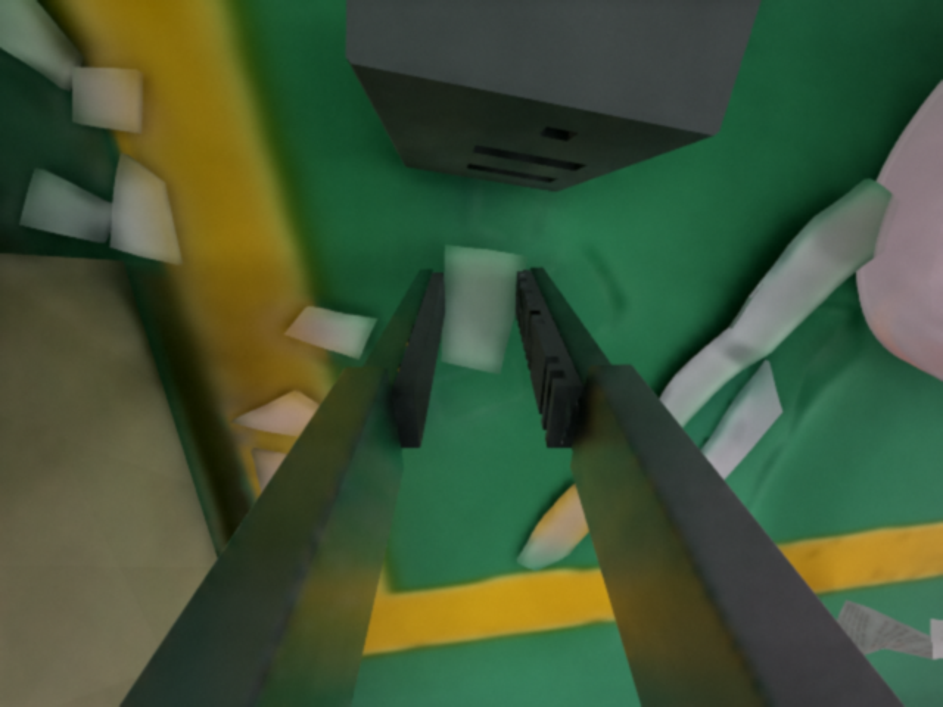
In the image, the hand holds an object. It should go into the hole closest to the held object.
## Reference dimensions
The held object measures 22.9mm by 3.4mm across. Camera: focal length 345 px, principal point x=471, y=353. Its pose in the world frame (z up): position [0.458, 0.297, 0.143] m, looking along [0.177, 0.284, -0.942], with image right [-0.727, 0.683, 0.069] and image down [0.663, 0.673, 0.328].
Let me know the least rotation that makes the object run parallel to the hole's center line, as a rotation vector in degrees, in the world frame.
[-2, 3, 1]
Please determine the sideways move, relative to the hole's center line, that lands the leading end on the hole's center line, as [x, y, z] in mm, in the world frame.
[-4.5, 5.6, 0.7]
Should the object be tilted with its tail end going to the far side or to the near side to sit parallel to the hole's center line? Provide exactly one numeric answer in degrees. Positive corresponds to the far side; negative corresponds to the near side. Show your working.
Leading end at x=486, y=249
30 mm back along its center line: x=471, y=353
If it were straight, that would be at x=471, y=351
The difference has a component of 2.1 px to the near side
At about 1.05 px/mm, that's 2.1 / 1.05 = 2.0 mm
Its tail end leans asin(2.0 / 30) = 4° that way, so its leading end points to the far side
=> 4
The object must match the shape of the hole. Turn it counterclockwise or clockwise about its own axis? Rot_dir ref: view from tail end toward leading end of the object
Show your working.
Across its leading end, its midline runs from x=445, y=243 to x=528, y=255
Matched to the hole, that would run from x=445, y=243 to x=526, y=255
So it's rolled about 11° counterclockwise
=> Clockwise
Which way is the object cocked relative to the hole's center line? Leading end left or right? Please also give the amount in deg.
0°
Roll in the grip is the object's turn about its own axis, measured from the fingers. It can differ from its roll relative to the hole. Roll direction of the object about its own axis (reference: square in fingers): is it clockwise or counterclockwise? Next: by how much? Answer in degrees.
5° counterclockwise
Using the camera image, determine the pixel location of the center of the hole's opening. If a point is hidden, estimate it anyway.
x=528, y=158
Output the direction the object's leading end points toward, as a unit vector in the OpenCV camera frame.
[0.14, -0.96, -0.25]
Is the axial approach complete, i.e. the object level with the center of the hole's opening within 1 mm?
No
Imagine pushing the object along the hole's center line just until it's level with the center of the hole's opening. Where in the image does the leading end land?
x=500, y=154
